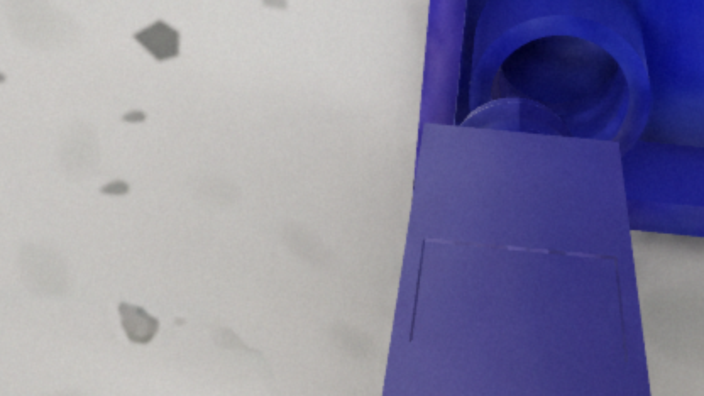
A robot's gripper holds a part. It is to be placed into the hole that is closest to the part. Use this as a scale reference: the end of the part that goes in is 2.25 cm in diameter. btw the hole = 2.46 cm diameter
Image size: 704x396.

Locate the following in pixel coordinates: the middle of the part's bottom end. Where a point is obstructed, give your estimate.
(513, 151)
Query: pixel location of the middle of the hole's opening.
(559, 99)
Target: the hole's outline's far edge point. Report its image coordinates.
(559, 162)
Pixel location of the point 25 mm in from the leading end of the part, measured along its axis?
(511, 218)
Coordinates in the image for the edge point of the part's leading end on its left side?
(453, 151)
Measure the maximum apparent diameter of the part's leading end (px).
120
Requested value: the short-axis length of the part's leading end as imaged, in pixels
109
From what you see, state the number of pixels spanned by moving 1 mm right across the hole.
5.6
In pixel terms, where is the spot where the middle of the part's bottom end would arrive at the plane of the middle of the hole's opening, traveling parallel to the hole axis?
(514, 110)
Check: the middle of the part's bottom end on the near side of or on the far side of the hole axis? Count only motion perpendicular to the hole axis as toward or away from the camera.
Far side
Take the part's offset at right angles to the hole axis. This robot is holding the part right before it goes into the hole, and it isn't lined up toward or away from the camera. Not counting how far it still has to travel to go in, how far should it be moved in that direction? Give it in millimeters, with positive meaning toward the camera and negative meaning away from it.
+2.1 mm
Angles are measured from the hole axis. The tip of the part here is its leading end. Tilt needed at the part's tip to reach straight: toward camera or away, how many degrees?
Toward, 2°
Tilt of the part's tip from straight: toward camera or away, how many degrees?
Away, 2°
